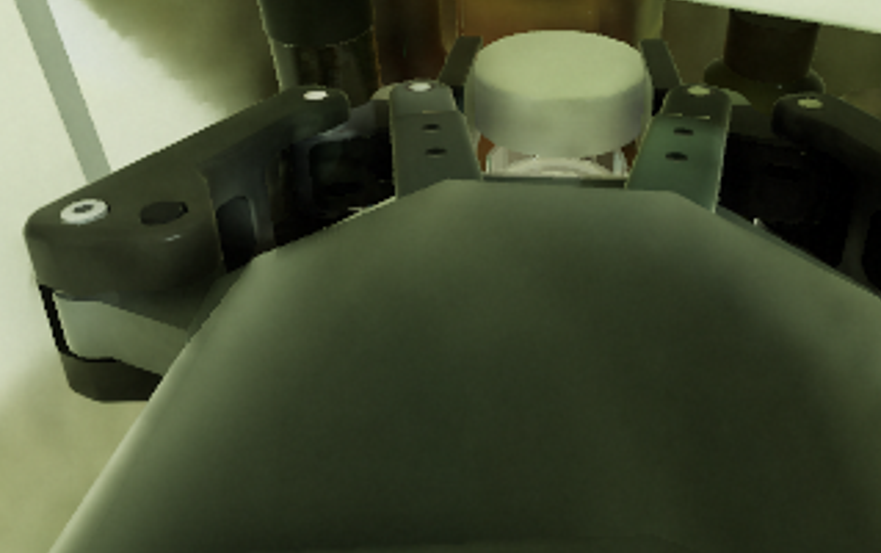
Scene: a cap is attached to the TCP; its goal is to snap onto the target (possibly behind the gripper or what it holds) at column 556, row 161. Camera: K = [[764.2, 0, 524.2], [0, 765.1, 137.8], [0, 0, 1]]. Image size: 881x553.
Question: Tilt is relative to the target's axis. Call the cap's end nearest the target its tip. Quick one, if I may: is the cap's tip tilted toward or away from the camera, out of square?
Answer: Toward
